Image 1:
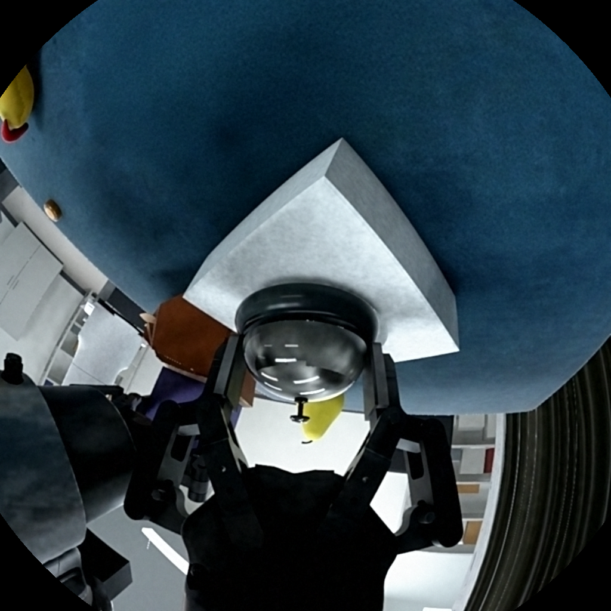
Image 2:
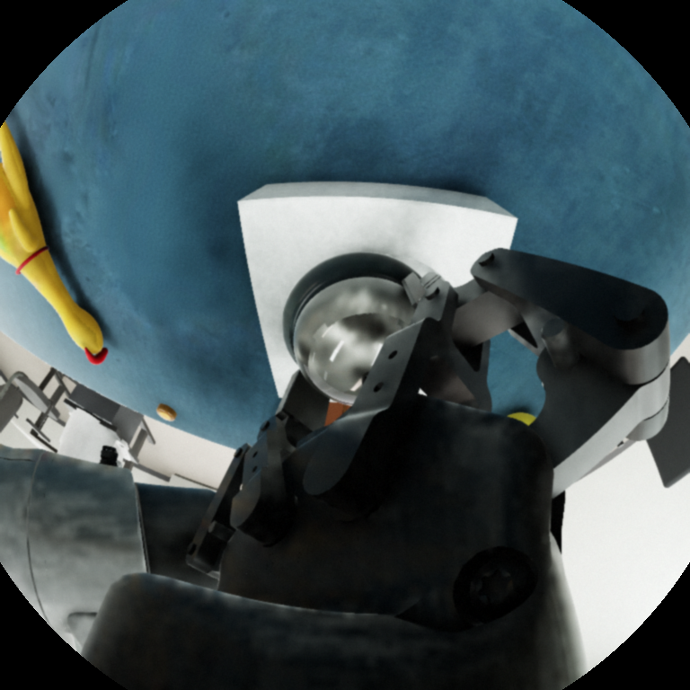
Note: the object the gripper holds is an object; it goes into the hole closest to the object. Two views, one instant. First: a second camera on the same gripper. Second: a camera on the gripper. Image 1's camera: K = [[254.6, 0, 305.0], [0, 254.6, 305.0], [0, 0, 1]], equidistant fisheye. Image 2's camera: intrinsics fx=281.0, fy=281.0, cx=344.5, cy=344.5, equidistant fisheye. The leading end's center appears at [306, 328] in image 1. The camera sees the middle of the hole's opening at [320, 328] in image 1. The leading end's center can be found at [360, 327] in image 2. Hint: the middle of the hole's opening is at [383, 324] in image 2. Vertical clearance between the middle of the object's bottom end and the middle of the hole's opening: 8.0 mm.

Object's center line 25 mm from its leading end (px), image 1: [303, 369]
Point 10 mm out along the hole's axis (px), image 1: [316, 342]
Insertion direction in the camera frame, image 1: [0.25, -0.81, 0.53]
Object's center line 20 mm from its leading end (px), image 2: [364, 348]
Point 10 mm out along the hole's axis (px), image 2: [384, 335]
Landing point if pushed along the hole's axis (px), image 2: [361, 318]
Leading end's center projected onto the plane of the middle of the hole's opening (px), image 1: [310, 316]
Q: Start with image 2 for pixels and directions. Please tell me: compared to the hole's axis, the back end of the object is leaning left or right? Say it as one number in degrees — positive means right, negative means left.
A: 7
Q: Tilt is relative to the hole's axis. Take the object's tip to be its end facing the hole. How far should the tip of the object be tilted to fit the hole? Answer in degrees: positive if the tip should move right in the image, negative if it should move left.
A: +7°
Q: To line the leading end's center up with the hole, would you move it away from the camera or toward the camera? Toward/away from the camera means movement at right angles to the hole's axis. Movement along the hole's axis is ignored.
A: Away
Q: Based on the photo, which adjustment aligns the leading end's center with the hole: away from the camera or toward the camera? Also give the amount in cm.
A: 0.41 cm away
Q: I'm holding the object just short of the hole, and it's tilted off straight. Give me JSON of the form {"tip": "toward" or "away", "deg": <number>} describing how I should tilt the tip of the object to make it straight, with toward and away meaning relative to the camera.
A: {"tip": "toward", "deg": 8}
